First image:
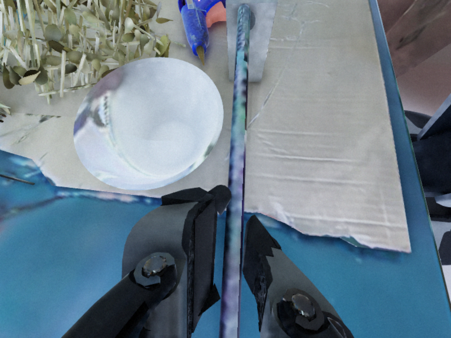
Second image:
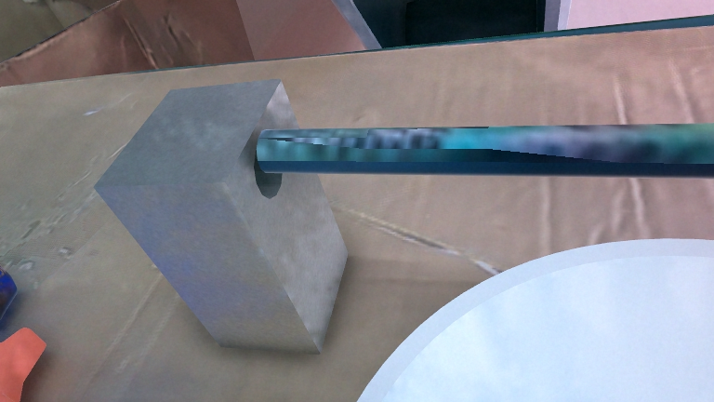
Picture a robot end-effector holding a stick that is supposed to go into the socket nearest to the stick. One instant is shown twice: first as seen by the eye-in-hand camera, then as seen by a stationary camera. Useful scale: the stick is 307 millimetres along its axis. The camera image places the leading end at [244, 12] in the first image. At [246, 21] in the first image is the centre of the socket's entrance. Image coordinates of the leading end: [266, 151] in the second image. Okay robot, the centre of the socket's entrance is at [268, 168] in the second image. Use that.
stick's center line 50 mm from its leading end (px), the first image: [241, 65]
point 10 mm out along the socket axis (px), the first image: [246, 29]
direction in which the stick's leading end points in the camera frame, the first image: [0.06, -0.98, 0.18]
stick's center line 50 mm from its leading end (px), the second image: [482, 151]
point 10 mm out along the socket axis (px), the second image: [305, 167]
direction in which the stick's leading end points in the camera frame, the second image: [-0.97, -0.02, 0.26]
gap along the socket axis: 3.0 mm
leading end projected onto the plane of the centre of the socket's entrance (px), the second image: [254, 151]
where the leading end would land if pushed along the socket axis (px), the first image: [244, 9]
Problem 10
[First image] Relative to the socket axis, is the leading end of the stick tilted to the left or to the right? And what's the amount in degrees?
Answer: left, 1 degree
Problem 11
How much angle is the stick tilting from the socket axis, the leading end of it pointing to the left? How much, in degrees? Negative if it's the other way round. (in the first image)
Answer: 1
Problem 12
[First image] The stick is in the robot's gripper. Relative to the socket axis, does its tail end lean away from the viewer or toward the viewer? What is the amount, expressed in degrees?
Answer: away, 4 degrees
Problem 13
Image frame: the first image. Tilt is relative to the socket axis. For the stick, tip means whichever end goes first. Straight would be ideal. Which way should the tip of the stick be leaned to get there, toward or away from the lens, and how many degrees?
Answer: Away from the lens, 4°
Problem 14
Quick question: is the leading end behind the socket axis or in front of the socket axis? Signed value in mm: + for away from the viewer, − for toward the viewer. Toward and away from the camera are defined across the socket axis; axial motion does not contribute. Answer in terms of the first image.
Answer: -7.6
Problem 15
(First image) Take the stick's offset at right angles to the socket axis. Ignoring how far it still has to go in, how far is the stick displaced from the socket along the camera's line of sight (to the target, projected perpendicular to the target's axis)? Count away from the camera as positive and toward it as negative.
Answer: -7.6 mm
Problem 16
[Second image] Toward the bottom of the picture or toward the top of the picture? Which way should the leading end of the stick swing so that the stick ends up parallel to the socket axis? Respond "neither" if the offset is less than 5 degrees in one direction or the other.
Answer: neither
